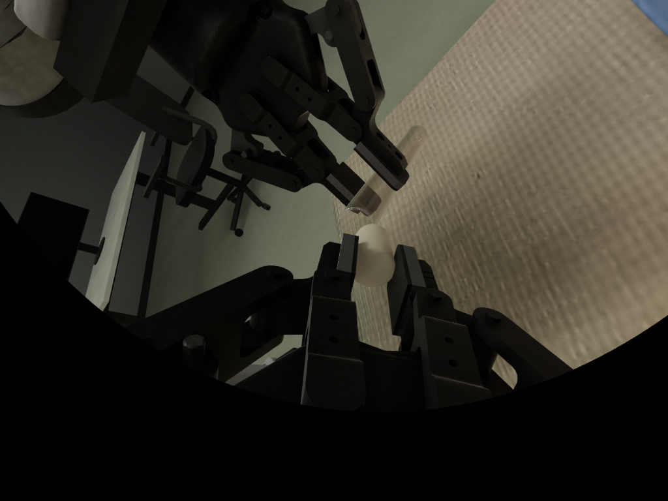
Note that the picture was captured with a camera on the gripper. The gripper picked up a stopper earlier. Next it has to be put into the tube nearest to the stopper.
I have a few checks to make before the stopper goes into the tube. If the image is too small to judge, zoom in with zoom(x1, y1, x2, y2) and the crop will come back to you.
zoom(300, 160, 460, 320)
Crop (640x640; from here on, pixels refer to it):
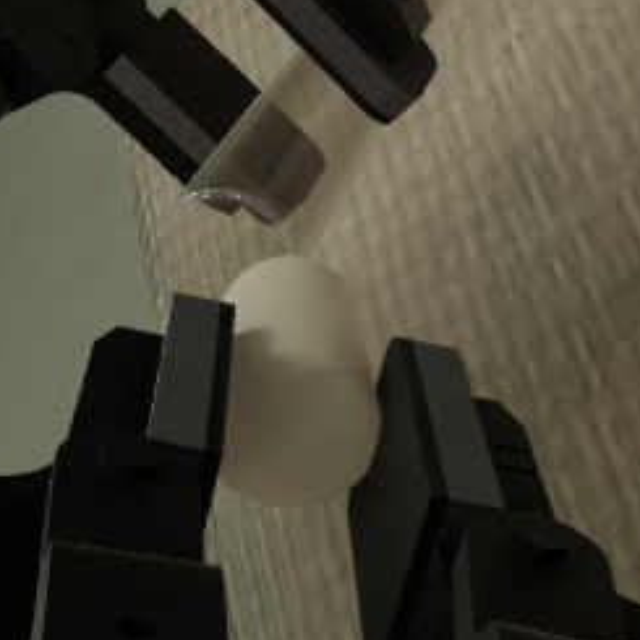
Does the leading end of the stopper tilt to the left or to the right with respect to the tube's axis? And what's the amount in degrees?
left, 15°
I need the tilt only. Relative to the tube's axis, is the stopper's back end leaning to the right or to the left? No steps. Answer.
right
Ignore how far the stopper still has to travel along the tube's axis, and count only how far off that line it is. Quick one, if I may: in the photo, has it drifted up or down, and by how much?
Up, 3.8 mm
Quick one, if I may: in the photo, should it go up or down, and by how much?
Down, 3.8 mm
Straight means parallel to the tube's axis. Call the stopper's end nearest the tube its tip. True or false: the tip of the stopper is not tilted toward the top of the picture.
True
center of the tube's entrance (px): (223, 259)
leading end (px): (288, 314)
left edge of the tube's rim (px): (160, 250)
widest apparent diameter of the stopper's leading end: 136 px
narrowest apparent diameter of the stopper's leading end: 122 px
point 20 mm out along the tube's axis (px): (176, 328)
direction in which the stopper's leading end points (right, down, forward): [0.08, -0.44, 0.89]
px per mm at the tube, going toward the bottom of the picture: 6.7
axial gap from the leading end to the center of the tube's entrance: 18.8 mm
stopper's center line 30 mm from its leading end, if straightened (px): (214, 441)
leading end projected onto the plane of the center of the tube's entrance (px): (325, 249)
